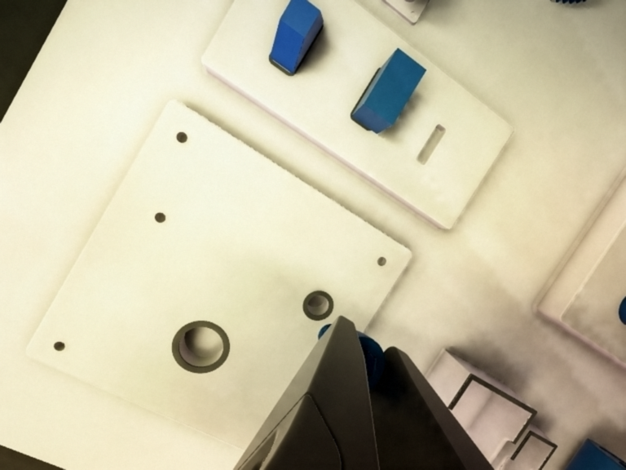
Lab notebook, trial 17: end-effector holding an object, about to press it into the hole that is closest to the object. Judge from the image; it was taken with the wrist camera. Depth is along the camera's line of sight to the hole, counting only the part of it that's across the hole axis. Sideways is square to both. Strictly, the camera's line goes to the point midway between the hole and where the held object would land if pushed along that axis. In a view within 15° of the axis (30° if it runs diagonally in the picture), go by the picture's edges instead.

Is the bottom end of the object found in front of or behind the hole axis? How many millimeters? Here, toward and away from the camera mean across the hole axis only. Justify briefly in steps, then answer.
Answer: Leading end at [329, 336], hole at [318, 305]
Gap along the axis ≈ 26.2 mm
Pushed straight in, it lands at [318, 306]
Its miss has a component of 0.6 px away from the viewer
Scale that way ≈ 2.31 px/mm
Offset = 0.6 / 2.31 = 0.3 mm
Final answer: behind, 0.3 mm
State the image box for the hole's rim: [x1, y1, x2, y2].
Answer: [307, 295, 328, 316]
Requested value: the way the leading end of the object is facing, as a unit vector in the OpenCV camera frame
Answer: [-0.20, 0.10, 0.97]
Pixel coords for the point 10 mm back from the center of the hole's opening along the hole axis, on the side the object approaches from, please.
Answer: [322, 315]
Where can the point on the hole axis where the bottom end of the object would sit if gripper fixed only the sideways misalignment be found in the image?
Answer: [329, 335]
